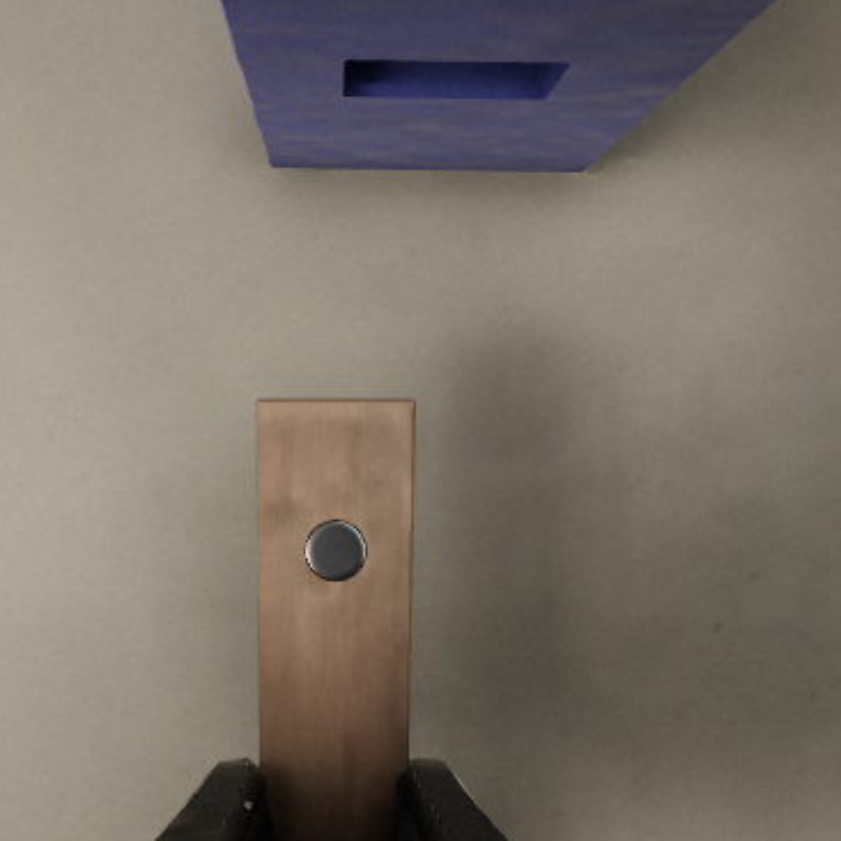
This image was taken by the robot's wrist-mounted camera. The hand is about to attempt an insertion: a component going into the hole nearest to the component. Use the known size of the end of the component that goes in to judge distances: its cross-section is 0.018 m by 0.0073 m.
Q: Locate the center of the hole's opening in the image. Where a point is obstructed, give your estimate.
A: (450, 81)
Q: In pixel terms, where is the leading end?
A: (334, 399)
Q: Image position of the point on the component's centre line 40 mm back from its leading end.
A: (335, 735)
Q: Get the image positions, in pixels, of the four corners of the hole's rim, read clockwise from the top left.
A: (343, 59), (571, 62), (545, 99), (343, 97)
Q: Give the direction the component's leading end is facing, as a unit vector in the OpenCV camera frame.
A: [0.00, -0.98, -0.18]
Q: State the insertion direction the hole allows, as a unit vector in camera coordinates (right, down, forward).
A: [0.01, -0.97, -0.22]
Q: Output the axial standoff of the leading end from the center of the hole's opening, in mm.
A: 34.3 mm
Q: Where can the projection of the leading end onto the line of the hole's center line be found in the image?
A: (438, 401)
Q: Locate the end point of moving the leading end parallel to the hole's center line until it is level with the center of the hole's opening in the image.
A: (339, 69)
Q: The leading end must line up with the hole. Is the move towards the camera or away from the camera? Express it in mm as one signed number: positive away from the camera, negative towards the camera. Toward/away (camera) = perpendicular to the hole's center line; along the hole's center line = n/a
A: 3.8
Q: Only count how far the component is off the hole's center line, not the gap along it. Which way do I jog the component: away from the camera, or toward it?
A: away
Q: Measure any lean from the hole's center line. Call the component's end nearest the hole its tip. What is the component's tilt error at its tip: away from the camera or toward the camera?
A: The tip is off by 3° away from the camera.
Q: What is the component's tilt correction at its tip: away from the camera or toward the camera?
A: The tip needs 3° toward the camera.
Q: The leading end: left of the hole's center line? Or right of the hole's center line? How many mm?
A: Left, 12.0 mm
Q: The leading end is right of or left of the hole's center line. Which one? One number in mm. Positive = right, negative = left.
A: -12.0
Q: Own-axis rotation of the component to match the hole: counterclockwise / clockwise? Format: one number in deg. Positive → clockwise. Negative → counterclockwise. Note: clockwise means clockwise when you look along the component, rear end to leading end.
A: -2
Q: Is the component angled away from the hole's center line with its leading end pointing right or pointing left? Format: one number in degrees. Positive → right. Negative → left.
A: -1
